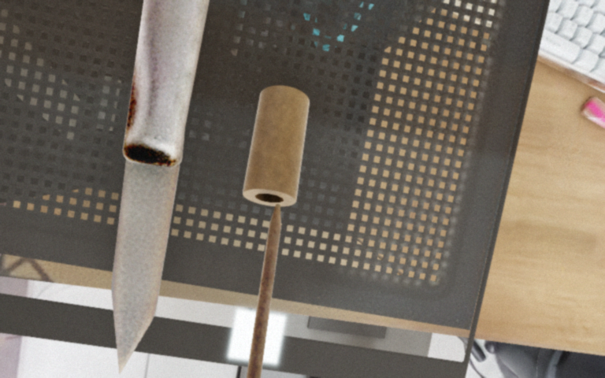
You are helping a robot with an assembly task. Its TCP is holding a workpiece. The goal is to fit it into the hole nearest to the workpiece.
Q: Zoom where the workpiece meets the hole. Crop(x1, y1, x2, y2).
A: crop(190, 160, 300, 270)
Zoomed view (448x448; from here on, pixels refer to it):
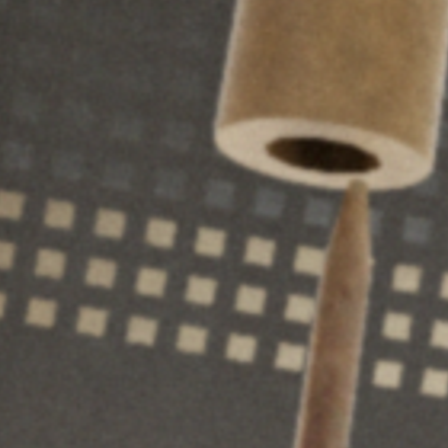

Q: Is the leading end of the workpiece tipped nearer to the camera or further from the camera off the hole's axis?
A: Further

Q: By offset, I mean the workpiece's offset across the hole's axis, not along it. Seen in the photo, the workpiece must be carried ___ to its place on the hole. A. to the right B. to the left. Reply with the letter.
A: B

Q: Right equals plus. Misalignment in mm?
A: 3.4 mm
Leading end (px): [358, 182]
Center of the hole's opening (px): [323, 156]
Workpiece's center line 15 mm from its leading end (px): [334, 348]
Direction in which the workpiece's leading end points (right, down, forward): [0.11, -0.89, 0.44]
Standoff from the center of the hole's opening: 2.1 mm
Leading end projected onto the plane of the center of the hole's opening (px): [362, 159]
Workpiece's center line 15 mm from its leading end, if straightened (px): [333, 354]
